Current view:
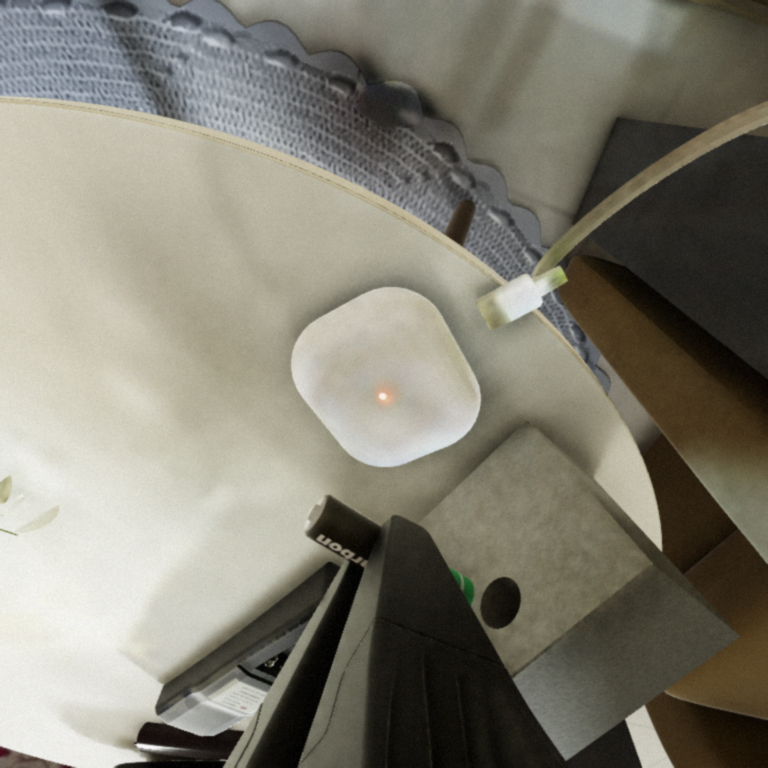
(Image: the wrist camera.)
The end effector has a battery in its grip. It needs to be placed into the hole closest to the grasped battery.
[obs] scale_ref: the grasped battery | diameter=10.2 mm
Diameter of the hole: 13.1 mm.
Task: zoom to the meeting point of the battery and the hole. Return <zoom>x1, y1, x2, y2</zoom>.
<zoom>330, 520, 570, 760</zoom>
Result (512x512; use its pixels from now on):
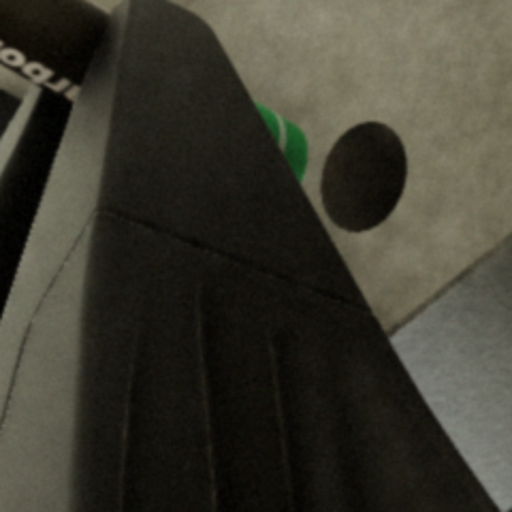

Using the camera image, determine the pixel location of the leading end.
(280, 170)

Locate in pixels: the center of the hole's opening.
(362, 175)

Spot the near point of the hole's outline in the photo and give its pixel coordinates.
(400, 197)

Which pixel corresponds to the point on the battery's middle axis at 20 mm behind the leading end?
(144, 89)

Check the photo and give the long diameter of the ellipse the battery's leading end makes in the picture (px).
94 px

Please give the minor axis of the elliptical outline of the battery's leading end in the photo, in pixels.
54 px

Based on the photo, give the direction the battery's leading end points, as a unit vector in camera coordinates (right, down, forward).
[0.79, 0.56, 0.24]

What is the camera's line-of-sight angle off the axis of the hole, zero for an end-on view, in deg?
45°

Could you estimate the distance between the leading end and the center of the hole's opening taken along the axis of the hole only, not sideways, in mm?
12.5 mm

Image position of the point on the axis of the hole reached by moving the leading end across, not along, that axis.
(293, 131)

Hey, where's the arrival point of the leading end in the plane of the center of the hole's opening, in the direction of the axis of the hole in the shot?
(351, 213)

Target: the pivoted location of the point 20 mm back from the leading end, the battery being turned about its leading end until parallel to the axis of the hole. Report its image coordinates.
(155, 92)

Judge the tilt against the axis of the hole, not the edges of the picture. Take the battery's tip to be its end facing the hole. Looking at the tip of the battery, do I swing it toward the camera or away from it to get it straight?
Away

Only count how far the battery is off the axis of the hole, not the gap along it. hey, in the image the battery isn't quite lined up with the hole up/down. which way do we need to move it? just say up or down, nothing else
up

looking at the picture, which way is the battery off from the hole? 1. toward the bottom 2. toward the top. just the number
1

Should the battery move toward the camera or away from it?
away
